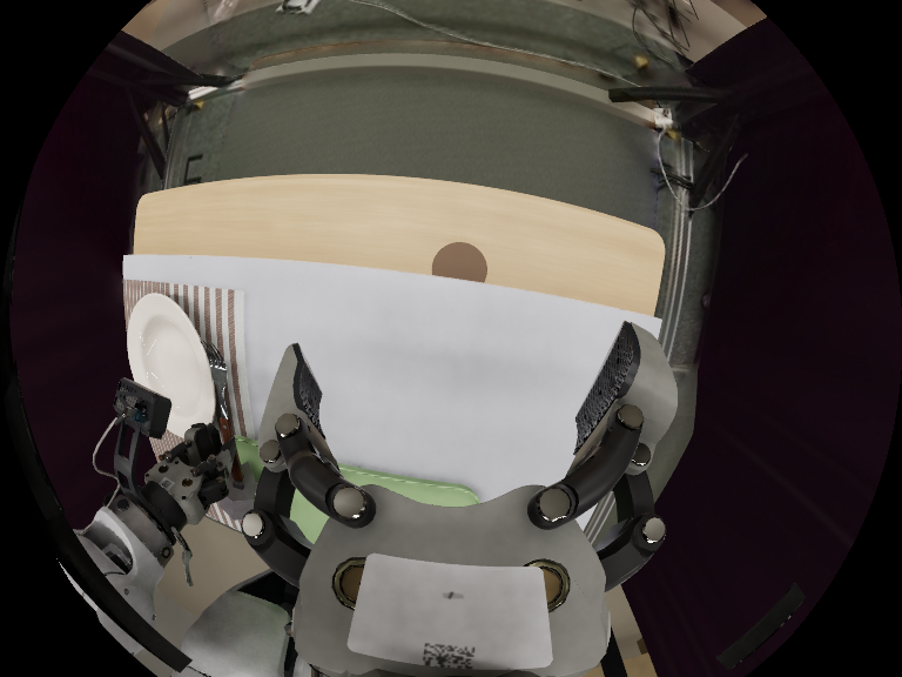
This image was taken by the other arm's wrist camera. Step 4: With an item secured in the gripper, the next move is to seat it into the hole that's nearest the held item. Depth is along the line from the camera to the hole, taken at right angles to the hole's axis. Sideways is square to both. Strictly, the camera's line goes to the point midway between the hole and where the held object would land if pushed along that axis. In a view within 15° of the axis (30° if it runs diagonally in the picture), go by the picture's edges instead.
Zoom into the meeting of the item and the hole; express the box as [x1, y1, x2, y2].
[160, 430, 280, 550]
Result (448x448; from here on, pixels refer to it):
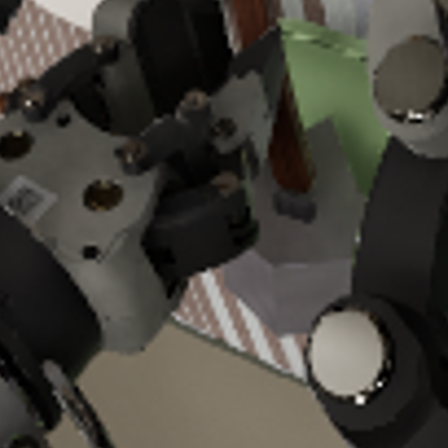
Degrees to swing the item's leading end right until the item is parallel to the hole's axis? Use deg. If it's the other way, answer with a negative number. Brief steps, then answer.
Leading end at (297, 185)
50 mm back along its center line: (270, 76)
If it were straight, that would be at (296, 89)
The difference has a component of 27.0 px left
At about 2.74 px/mm, that's 27.0 / 2.74 = 9.9 mm
Its back end leans asin(9.9 / 50) = 11° that way, so its leading end points right
Answer: -11
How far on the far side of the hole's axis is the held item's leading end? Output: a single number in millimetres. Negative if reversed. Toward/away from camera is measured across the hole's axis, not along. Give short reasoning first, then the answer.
Leading end at (297, 185), hole at (293, 207)
Gap along the axis ≈ 4.2 mm
Pushed straight in, it lands at (297, 192)
Its miss has a component of 15.1 px farther from the camera
Scale that way ≈ 2.03 px/mm
Offset = 15.1 / 2.03 = 7.4 mm
Answer: 7.4
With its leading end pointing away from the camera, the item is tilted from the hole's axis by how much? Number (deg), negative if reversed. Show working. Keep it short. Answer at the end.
Leading end at (297, 185)
50 mm back along its center line: (270, 76)
If it were straight, that would be at (296, 89)
The difference has a component of 13.9 px farther from the camera
At about 2.0 px/mm, that's 13.9 / 2.0 = 7.0 mm
Its back end leans asin(7.0 / 50) = 8° that way, so its leading end points closer to the camera
Answer: -8
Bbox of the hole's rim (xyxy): [269, 192, 318, 222]
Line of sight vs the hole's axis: 40 degrees
